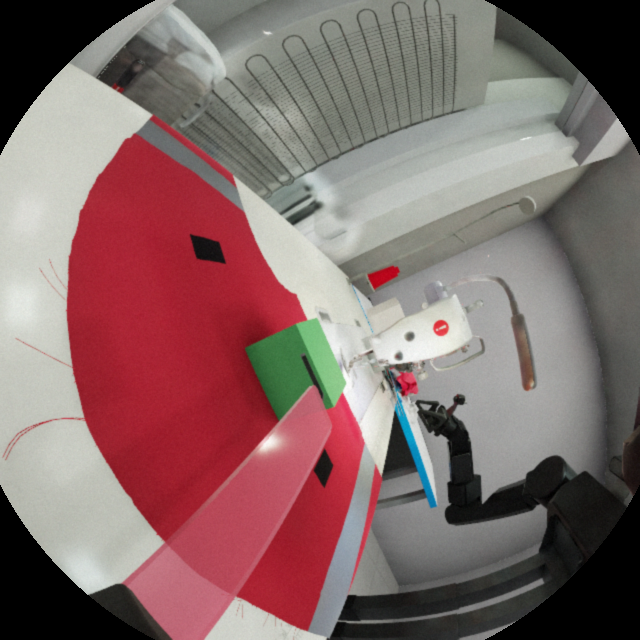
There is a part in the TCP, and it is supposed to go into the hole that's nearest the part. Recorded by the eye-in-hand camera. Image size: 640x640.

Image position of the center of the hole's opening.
(313, 377)
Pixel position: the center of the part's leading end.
(323, 407)
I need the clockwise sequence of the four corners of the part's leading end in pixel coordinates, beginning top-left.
(312, 385), (315, 384), (333, 427), (329, 427)
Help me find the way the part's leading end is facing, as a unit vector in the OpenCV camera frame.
[0.30, -0.17, 0.94]
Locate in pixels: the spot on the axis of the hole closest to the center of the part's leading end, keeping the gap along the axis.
(299, 391)
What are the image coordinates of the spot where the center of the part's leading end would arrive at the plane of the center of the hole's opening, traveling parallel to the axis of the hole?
(333, 391)
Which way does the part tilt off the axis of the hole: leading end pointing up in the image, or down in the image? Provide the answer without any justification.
up
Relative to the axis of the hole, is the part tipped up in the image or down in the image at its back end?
down
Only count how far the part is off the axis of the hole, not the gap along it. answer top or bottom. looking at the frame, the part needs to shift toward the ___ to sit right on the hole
top
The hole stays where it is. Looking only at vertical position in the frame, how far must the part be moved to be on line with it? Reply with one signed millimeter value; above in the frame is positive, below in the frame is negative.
+9.3 mm
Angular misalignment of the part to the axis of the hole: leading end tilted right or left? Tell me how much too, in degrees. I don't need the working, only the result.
right, 2°
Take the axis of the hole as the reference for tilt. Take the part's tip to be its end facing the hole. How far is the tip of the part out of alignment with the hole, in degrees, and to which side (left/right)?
2 degrees, right
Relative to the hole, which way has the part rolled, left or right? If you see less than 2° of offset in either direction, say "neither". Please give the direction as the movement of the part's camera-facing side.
right
